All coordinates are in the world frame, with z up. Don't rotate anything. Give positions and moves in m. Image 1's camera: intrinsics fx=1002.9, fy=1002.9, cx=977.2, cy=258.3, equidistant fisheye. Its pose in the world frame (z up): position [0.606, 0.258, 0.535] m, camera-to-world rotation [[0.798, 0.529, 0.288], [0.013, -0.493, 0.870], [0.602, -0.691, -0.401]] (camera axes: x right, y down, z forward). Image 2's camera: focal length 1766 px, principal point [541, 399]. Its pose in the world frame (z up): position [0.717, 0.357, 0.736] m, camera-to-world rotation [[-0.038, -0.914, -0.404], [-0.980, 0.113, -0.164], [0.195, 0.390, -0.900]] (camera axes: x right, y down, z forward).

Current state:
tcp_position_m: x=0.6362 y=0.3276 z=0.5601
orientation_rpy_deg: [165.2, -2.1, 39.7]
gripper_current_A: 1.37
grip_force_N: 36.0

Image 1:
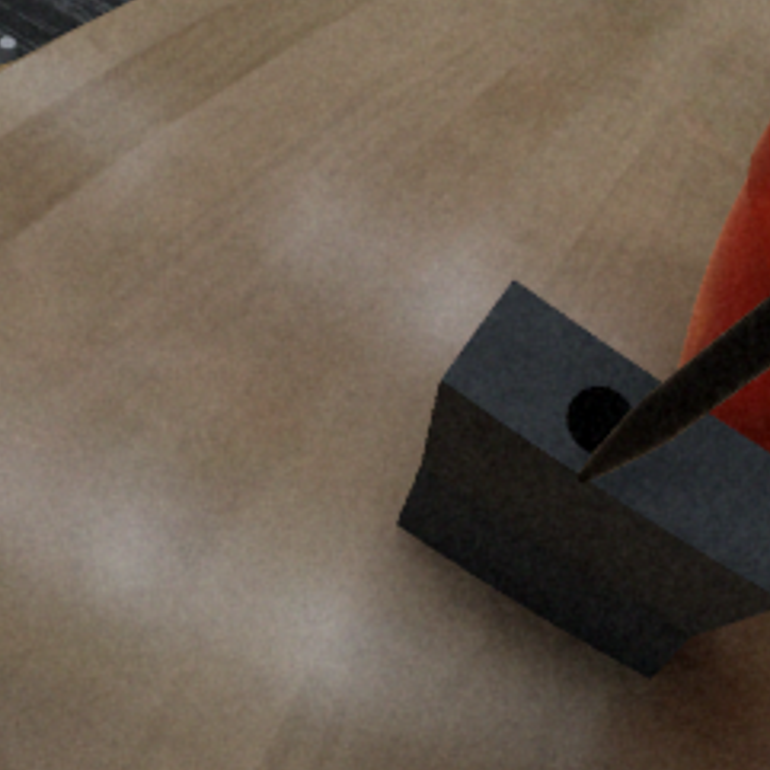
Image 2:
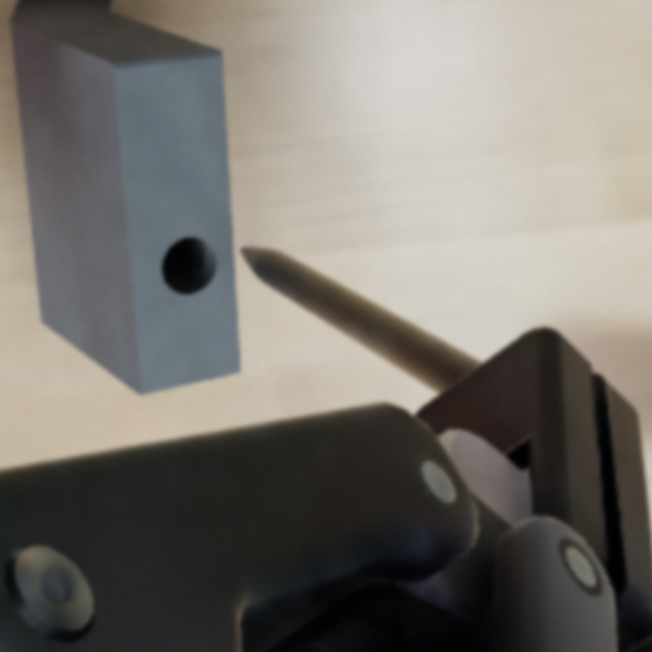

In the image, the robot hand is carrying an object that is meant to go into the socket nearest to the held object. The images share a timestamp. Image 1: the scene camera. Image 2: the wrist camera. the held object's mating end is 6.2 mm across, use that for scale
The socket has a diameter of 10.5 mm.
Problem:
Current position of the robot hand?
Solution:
x=0.6362 y=0.3276 z=0.5601

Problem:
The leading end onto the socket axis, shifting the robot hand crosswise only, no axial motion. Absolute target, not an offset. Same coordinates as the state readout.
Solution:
x=0.6350 y=0.3366 z=0.5642
